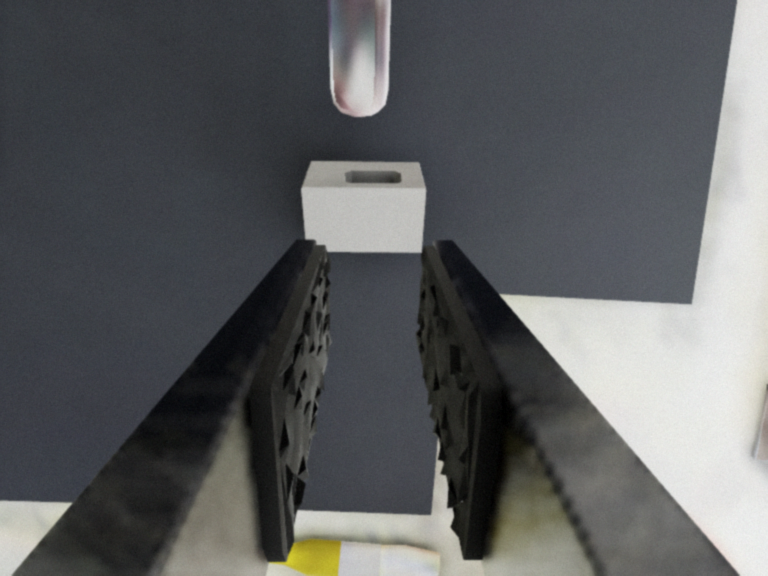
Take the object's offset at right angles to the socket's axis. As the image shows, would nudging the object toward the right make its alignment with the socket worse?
No
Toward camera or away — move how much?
3.2 mm away from the camera.
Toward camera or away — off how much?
3.2 mm toward the camera.
